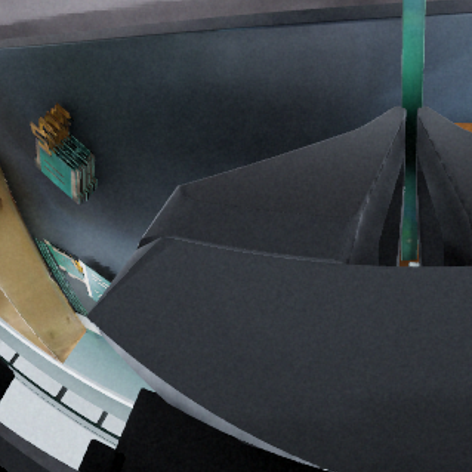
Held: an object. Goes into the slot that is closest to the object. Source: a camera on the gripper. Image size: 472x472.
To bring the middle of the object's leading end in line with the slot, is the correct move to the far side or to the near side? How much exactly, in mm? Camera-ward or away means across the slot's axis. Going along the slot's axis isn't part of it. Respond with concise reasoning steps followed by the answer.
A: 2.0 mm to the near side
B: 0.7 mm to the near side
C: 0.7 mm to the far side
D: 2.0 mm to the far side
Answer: Leading end at x=409, y=259, slot at x=418, y=264
Gap along the axis ≈ 0.6 mm
Pushed straight in, it lands at x=409, y=260
Its miss has a component of 4.6 px to the far side
Scale that way ≈ 2.28 px/mm
Offset = 4.6 / 2.28 = 2.0 mm
So: A

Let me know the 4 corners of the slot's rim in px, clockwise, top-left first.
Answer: x=409, y=262, x=428, y=263, x=427, y=267, x=409, y=266

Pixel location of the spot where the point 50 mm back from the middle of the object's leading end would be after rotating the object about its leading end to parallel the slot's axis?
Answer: x=410, y=130
